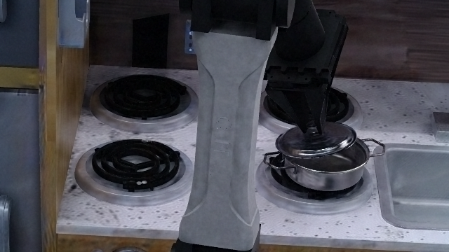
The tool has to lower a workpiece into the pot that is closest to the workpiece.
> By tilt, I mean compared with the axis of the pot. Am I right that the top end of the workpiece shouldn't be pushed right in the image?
No
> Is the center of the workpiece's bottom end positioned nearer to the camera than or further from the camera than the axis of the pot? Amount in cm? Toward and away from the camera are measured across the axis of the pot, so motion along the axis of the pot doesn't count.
Can't tell exactly from this view: probably between 0.80 cm nearer and 0.30 cm further. I'd look again from closer, or from another side.
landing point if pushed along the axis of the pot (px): [315, 149]
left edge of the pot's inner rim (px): [282, 145]
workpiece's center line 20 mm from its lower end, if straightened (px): [317, 124]
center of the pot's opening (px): [325, 149]
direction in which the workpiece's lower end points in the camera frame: [0.14, 0.90, 0.42]
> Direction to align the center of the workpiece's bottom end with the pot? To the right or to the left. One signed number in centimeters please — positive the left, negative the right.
-1.16
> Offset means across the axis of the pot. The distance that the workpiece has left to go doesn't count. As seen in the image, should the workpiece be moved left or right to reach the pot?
Right
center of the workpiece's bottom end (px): [315, 140]
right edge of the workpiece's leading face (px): [356, 136]
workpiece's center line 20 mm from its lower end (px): [313, 124]
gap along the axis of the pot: 1.17 cm
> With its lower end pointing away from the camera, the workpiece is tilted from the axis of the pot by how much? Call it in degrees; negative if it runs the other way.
-3
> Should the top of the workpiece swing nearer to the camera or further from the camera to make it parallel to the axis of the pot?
nearer
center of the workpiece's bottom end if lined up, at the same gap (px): [326, 140]
